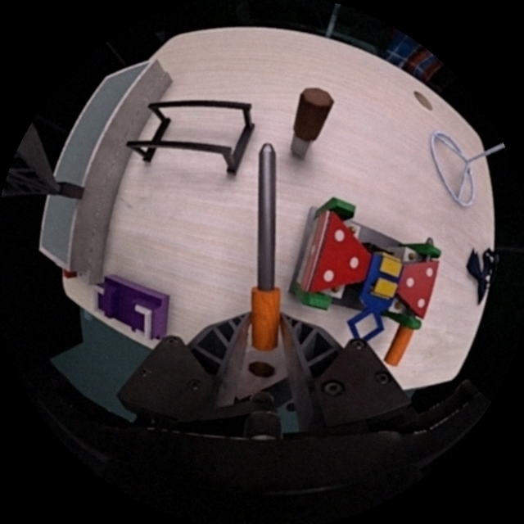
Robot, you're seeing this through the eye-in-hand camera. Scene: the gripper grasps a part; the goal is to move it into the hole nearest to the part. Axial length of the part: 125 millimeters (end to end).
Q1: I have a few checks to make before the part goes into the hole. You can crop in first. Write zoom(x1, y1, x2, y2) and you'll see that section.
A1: zoom(200, 240, 370, 410)
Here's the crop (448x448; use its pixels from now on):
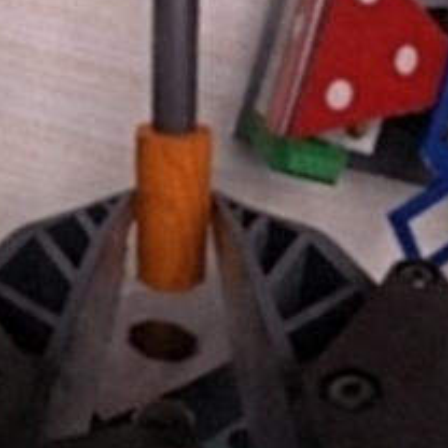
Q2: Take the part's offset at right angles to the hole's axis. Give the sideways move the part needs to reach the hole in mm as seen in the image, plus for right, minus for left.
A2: +2.1 mm
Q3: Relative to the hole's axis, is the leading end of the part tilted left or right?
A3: right
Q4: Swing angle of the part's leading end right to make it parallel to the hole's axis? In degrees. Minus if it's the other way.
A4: -9.7
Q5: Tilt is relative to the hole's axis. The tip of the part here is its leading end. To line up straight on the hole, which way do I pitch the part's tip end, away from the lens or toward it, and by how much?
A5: Toward the lens, 7.3°
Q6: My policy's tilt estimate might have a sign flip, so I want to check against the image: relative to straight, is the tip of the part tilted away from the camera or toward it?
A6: The tip is tilted away from the camera.
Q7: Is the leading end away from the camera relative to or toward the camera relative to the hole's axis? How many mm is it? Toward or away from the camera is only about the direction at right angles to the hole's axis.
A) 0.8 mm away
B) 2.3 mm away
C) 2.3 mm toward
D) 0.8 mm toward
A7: B
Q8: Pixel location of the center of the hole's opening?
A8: [163, 340]
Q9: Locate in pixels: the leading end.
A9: [171, 274]
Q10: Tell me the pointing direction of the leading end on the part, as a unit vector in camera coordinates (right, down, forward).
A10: [-0.01, 0.99, 0.16]
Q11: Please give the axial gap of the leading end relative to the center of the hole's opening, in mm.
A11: 19.4 mm
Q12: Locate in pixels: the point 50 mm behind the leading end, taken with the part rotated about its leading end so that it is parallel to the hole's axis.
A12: [214, 80]
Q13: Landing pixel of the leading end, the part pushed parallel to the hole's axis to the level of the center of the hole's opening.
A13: [156, 333]
